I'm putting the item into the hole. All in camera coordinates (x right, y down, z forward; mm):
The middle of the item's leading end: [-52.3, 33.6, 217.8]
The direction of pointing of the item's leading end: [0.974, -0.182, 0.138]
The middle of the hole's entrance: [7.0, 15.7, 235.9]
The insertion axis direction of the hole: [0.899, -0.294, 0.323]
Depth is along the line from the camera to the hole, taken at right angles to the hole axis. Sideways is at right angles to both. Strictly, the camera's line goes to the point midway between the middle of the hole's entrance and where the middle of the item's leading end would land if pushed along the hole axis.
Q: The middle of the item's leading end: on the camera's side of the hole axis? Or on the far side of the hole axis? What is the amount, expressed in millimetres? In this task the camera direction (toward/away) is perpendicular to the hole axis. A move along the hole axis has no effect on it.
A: 2.8 mm to the far side
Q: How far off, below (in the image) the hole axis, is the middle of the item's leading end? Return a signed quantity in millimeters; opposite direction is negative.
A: -1.7
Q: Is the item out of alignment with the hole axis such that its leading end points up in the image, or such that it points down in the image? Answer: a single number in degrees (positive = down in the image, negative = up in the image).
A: 8
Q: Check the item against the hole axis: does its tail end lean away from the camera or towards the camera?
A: away
